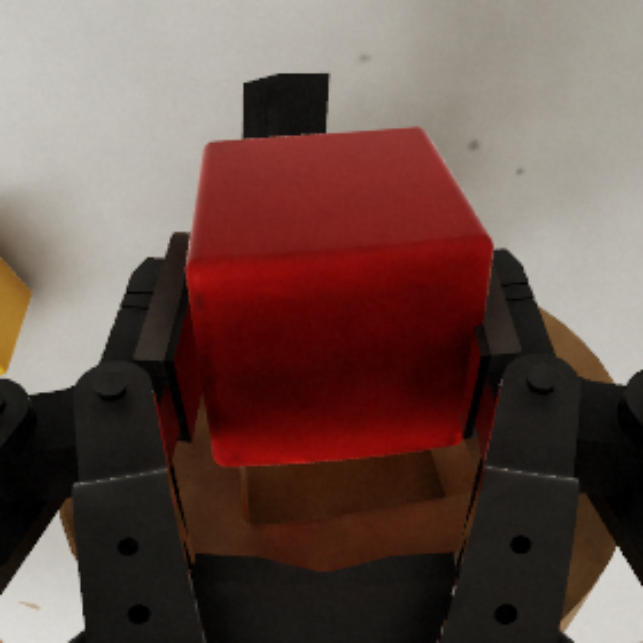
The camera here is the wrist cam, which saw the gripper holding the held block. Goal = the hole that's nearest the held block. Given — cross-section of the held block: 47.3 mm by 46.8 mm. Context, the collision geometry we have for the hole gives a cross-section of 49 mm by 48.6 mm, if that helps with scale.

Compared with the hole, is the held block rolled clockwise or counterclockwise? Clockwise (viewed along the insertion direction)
Clockwise
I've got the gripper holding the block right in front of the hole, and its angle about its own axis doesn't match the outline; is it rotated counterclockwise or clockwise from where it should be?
It's rotated 3° clockwise from where it should be.
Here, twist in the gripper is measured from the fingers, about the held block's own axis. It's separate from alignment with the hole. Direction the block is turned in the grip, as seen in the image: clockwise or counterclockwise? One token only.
counterclockwise
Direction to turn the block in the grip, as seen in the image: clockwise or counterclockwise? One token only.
clockwise
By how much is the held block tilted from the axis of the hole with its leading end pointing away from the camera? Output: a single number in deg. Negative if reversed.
-2
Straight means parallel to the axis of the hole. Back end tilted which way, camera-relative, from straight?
Away from the camera.
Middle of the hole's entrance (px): [346, 424]
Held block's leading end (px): [330, 380]
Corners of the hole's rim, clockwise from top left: [233, 363], [424, 338], [483, 488], [243, 526]
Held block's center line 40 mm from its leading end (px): [328, 219]
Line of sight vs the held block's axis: 46°
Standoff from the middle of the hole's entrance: 15.2 mm
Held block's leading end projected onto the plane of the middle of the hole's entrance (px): [330, 425]
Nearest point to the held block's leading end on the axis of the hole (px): [347, 379]
